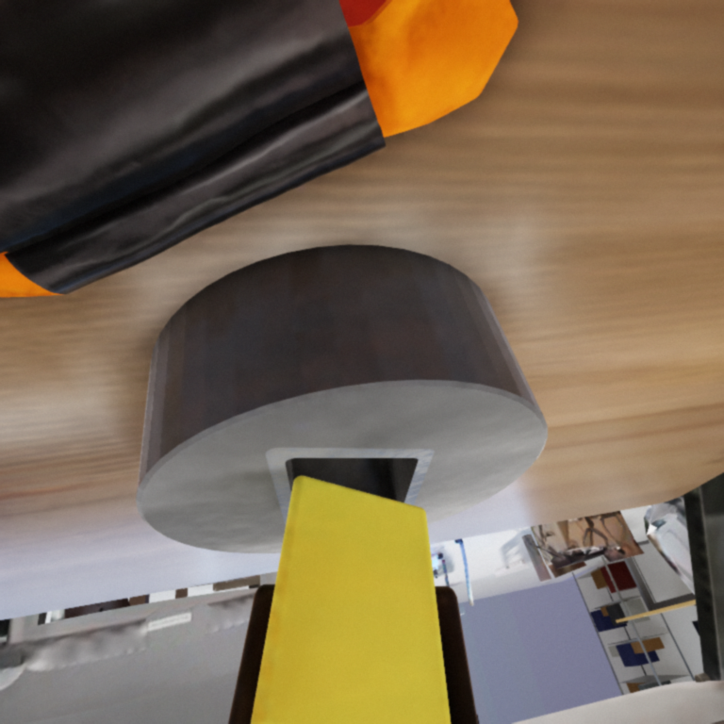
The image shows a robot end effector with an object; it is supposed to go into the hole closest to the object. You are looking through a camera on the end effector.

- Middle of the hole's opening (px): [353, 494]
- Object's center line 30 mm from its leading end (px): [357, 708]
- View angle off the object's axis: 57 deg
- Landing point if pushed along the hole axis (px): [351, 494]
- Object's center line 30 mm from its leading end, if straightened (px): [390, 715]
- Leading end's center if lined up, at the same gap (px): [363, 548]
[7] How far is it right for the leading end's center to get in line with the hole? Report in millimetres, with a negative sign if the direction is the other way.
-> 0.5
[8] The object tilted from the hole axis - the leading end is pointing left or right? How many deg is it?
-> Right, 10 deg
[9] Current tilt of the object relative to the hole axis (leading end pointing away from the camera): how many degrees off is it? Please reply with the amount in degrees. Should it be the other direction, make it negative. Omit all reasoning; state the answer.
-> 20
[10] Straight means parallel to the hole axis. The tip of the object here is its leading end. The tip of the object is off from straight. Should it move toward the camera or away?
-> toward
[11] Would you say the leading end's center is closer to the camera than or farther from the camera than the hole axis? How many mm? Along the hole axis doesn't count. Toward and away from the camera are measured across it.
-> Closer, 0.2 mm
